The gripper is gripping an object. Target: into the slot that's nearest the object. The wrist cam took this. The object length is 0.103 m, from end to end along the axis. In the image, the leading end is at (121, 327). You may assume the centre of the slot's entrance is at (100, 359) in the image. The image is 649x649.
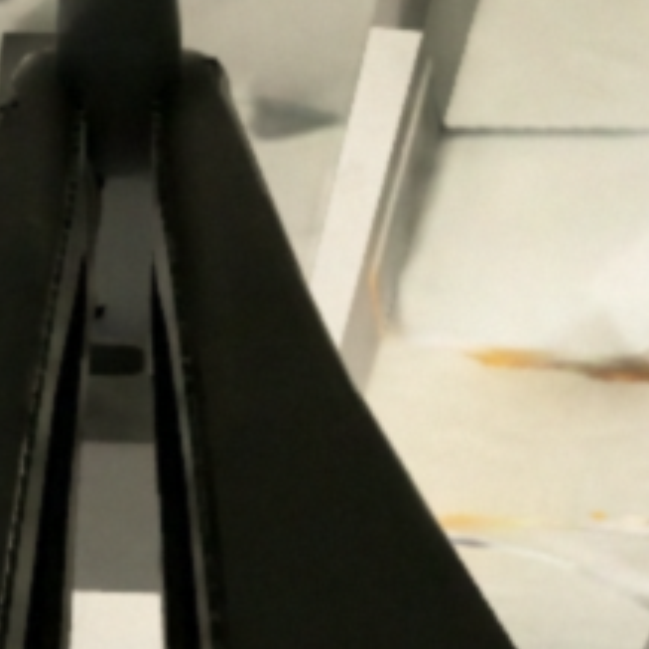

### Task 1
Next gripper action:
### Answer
Swing the object's rear end 17° away from the viewer, pivoting on its leading end. Shift the object 2.4 mm to the left and 1.8 mm toward the viewer. Then push it straight in.
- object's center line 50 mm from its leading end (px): (116, 114)
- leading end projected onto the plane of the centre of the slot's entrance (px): (122, 343)
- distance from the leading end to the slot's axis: 3.0 mm
